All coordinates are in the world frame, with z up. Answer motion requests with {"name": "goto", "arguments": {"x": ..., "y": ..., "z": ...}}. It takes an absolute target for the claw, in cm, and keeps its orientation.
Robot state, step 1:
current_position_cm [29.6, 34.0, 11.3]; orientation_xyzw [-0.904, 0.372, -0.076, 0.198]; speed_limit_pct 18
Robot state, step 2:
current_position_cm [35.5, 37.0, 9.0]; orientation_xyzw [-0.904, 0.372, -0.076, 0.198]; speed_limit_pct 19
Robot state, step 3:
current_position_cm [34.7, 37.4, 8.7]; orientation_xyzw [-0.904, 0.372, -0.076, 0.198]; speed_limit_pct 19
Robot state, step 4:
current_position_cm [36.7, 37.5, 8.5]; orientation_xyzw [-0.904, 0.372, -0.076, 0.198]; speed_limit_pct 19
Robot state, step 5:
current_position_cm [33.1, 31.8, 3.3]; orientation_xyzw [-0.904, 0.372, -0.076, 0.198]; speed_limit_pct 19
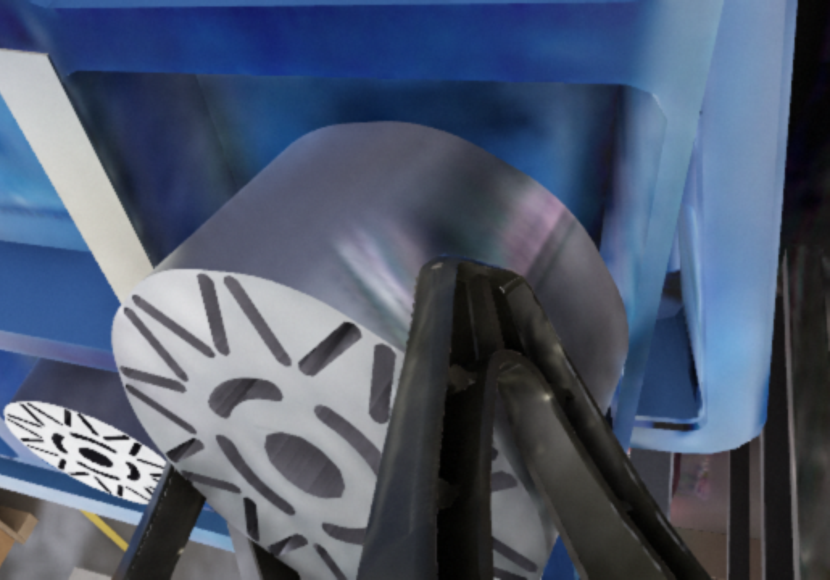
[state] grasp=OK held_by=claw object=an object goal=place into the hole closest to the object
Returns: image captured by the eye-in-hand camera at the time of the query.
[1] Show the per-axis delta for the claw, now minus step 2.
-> [-2.4, -5.2, -5.7]
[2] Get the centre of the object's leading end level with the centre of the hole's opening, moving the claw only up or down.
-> {"name": "goto", "arguments": {"x": 33.1, "y": 31.8, "z": 2.0}}
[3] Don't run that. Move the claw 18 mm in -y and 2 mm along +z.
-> {"name": "goto", "arguments": {"x": 33.1, "y": 30.0, "z": 3.5}}
